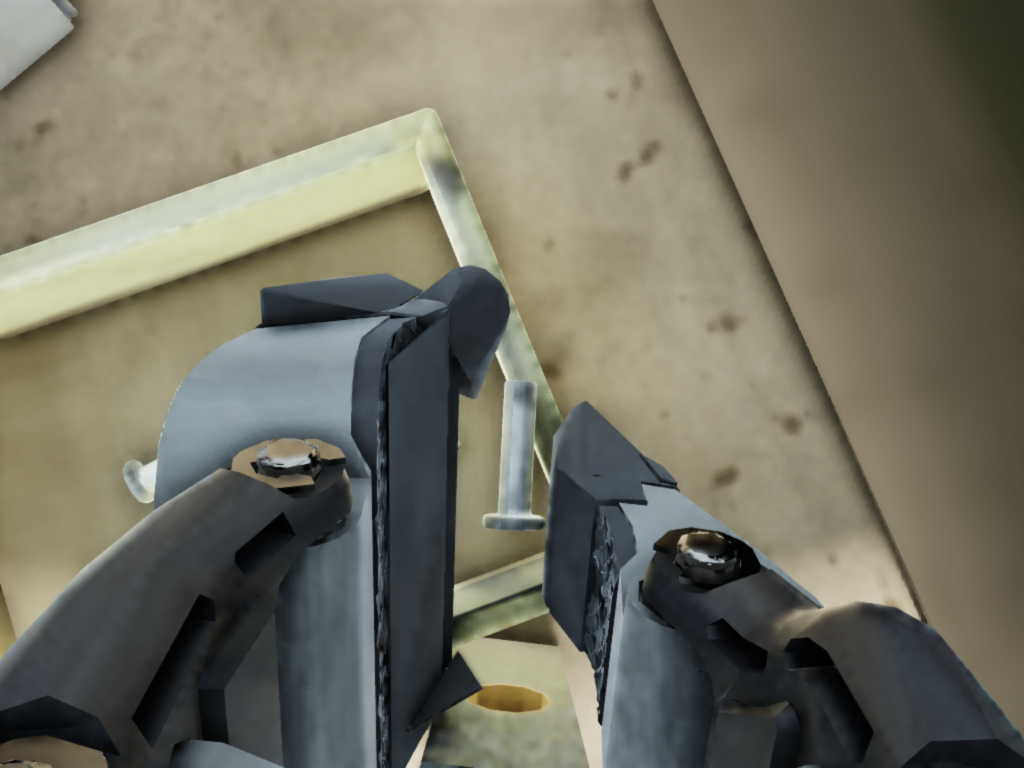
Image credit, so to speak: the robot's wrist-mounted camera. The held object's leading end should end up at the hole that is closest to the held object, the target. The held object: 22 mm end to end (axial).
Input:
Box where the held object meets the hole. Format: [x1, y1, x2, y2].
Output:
[180, 278, 670, 768]
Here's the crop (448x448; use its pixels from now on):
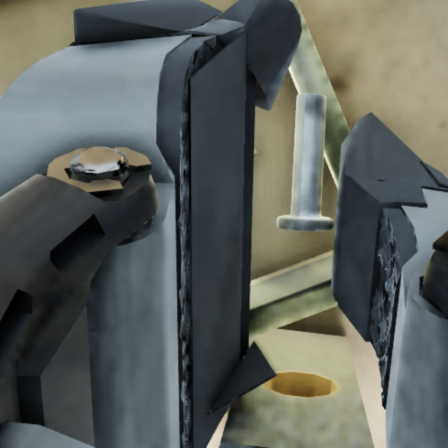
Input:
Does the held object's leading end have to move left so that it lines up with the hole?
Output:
No
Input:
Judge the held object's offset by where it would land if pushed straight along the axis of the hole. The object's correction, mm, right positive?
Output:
2.0 mm
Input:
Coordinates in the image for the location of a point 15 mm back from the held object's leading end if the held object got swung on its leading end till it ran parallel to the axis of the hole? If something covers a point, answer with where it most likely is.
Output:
(315, 138)
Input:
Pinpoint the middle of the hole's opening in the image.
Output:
(299, 383)
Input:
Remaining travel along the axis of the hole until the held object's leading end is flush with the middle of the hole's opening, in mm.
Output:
25.4 mm
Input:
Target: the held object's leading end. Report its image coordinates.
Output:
(305, 228)
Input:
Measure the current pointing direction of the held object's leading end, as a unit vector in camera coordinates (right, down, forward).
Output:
[-0.05, 1.00, -0.07]
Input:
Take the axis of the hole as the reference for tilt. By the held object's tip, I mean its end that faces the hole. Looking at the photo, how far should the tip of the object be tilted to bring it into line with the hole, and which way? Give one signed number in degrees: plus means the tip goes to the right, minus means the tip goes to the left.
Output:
-3.7°
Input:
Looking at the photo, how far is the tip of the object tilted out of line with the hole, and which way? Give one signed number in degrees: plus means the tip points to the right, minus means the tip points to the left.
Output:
3.7°
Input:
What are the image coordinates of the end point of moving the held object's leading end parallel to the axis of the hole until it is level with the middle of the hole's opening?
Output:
(287, 383)
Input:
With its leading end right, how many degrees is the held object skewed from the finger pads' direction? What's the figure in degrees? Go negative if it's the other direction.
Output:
-0.9
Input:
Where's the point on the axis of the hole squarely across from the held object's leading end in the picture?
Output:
(317, 229)
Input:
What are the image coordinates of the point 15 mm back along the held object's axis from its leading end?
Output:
(309, 138)
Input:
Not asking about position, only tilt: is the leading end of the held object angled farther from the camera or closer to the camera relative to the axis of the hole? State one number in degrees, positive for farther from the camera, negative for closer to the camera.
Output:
0.4
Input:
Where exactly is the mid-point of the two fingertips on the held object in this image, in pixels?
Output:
(307, 160)
